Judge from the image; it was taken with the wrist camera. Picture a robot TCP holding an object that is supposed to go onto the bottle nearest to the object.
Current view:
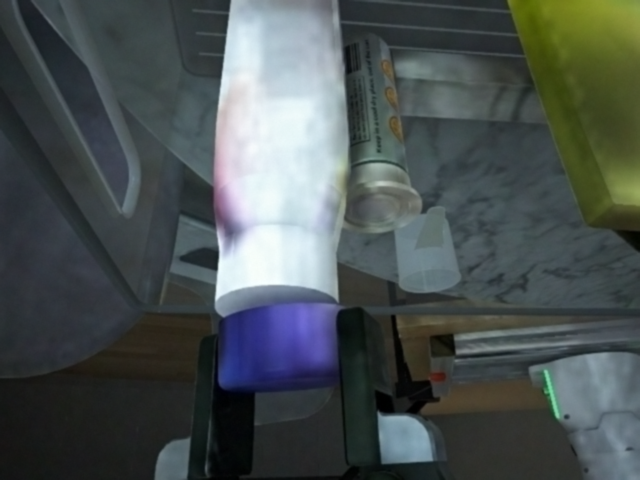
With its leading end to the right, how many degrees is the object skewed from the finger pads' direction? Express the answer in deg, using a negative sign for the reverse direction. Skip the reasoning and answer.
0
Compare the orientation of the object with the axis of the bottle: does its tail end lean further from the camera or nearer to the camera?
Further
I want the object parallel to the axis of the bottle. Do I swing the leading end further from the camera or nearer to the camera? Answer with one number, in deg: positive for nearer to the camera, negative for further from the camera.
-5
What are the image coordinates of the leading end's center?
(287, 319)
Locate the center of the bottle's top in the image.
(277, 308)
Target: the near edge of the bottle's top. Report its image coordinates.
(277, 284)
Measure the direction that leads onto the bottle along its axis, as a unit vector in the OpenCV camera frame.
[-0.03, -0.88, 0.48]
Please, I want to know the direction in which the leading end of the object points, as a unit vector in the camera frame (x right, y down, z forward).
[-0.08, -0.92, 0.39]
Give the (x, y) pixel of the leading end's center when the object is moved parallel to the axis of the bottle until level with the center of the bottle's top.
(288, 309)
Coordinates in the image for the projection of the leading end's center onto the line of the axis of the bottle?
(277, 319)
